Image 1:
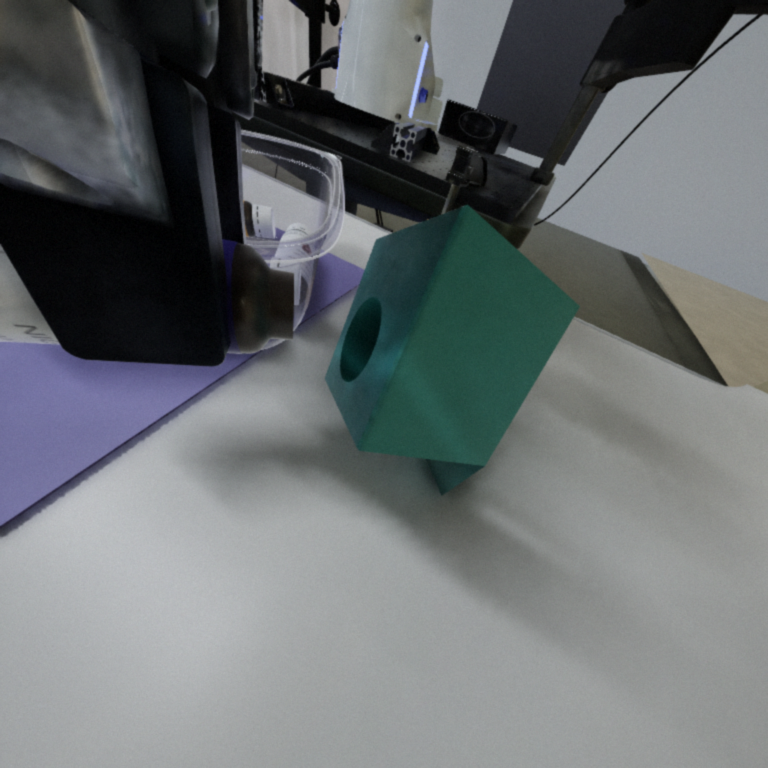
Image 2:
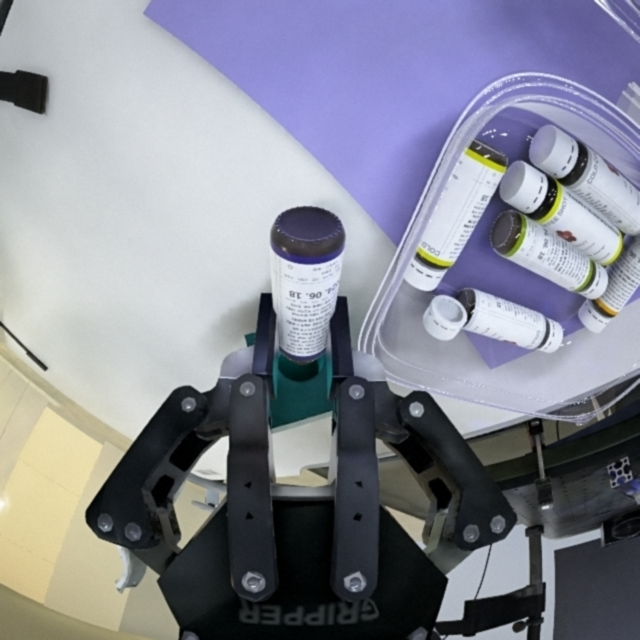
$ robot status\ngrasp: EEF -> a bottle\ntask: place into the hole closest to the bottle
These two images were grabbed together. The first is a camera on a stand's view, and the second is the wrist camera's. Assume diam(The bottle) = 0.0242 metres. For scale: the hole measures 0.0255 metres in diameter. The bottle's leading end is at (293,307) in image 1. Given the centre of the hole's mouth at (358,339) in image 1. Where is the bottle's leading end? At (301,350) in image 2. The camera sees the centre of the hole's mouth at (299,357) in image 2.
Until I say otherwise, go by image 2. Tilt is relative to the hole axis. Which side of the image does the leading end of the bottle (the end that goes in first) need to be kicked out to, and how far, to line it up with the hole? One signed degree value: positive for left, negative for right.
5°

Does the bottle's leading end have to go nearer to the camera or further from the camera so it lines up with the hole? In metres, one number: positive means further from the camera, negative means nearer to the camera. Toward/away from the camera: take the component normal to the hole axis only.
0.0019

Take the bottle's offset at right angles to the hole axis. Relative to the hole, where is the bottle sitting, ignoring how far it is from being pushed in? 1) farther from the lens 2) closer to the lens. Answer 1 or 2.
2

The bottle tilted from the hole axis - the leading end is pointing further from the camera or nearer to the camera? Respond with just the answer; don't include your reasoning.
nearer

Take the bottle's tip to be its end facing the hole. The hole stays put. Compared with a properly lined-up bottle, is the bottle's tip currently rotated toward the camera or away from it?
The tip is rotated 15° toward the camera.

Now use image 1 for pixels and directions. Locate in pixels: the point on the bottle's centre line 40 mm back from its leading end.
(64,279)

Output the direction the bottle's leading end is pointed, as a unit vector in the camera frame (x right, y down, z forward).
[0.93, 0.01, 0.37]

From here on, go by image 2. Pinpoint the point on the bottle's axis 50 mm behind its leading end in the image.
(305,270)

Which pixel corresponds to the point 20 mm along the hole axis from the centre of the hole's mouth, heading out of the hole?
(302,345)

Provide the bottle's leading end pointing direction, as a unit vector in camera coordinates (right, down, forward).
[-0.07, 0.63, 0.77]

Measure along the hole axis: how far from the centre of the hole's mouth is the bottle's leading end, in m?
0.0191 m

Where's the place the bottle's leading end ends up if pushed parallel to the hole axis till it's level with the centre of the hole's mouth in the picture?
(299,361)

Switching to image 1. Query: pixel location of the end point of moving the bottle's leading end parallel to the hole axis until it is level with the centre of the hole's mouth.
(361,334)

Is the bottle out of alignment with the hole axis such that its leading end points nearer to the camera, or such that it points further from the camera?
nearer

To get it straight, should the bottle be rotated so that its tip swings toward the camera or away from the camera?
Away from the camera
